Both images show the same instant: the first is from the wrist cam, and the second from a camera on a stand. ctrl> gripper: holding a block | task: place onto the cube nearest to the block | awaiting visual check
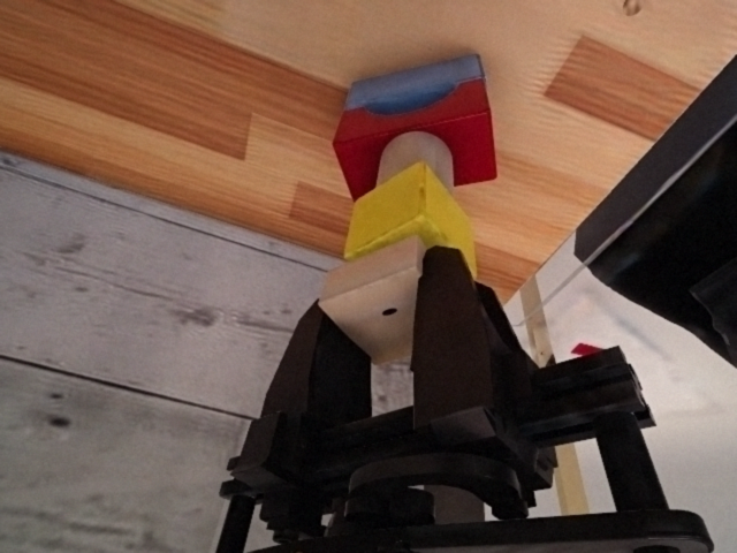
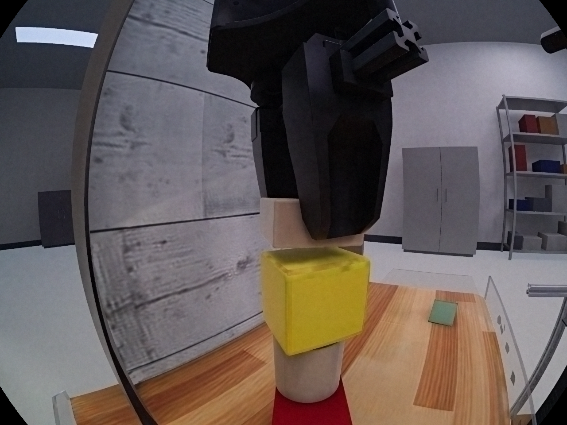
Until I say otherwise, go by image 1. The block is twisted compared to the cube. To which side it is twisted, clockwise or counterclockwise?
Clockwise

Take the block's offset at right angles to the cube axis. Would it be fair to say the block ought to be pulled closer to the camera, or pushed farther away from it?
pulled

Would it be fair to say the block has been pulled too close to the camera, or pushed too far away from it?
pushed

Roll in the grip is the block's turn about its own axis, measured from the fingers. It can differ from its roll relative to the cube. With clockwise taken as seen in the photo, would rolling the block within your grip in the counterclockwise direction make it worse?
No

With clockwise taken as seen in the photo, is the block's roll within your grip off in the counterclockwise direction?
No

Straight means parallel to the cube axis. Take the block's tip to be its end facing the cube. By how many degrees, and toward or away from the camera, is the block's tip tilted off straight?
2.7 degrees, away from the camera.

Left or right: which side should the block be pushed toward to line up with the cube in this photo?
right

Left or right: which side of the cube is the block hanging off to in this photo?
left

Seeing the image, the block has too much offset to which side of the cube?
The left

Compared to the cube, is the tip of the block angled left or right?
Right.

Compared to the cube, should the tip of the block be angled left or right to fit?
Left.

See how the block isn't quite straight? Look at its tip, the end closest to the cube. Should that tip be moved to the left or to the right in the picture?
Left
